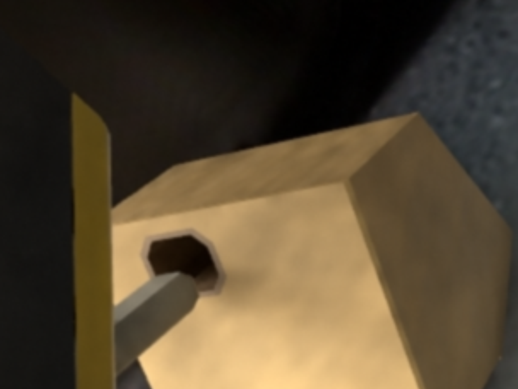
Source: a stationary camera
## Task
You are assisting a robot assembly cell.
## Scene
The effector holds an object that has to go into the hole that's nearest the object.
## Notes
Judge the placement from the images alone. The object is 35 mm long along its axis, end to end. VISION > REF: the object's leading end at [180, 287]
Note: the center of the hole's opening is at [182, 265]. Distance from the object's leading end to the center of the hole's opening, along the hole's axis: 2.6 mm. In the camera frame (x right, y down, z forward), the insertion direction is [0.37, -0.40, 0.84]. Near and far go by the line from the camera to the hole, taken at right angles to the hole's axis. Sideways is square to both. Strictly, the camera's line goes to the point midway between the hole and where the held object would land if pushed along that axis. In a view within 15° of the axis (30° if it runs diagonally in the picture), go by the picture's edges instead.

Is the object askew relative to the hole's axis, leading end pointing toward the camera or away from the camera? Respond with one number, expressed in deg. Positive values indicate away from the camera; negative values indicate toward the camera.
1
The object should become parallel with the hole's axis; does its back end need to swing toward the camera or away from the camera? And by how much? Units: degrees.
away, 1°
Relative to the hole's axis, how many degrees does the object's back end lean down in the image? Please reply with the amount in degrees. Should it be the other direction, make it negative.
-1
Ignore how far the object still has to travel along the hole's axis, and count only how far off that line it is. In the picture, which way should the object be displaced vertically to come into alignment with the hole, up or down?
Up
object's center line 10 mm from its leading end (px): [136, 322]
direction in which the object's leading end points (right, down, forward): [0.37, -0.37, 0.85]
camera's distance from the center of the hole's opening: 14.6 cm
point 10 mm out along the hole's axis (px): [140, 301]
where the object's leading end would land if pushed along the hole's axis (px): [190, 278]
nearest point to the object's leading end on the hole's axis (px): [172, 274]
